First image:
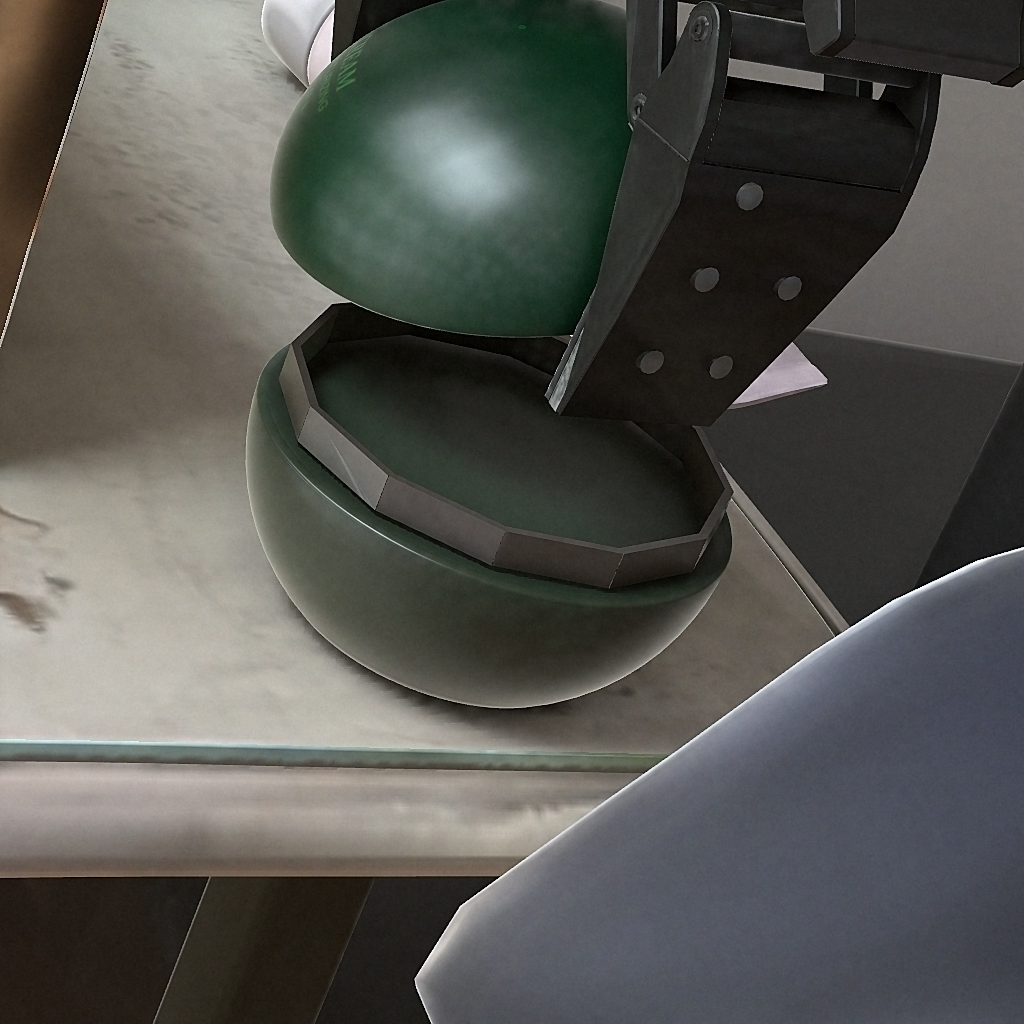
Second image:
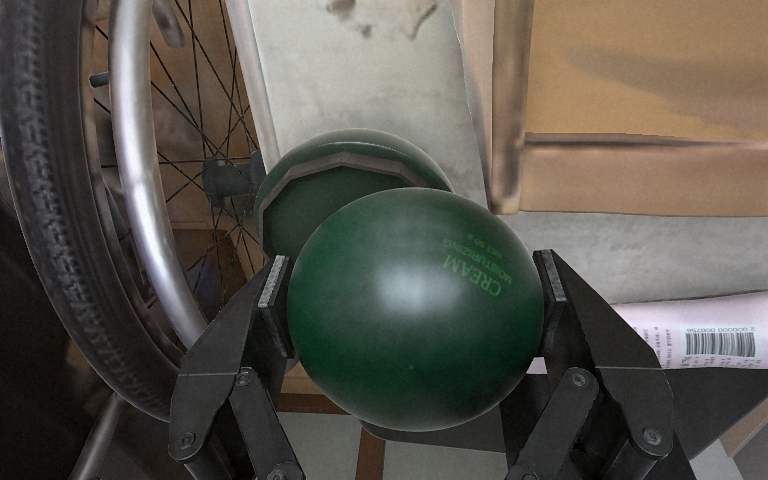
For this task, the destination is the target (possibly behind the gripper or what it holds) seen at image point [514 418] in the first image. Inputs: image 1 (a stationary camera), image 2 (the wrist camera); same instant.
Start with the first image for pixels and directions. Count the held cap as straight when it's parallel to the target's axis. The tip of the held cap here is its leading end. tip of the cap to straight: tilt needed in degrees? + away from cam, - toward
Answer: -12°
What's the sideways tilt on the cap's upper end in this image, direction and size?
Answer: Left, 18°
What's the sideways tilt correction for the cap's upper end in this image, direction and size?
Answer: Right, 18°
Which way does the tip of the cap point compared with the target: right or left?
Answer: Right
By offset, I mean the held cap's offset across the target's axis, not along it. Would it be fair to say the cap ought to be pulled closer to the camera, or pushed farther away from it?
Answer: pulled
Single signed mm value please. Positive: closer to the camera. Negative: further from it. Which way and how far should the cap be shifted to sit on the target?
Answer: 17.8
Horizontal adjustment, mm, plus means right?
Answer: 11.1 mm
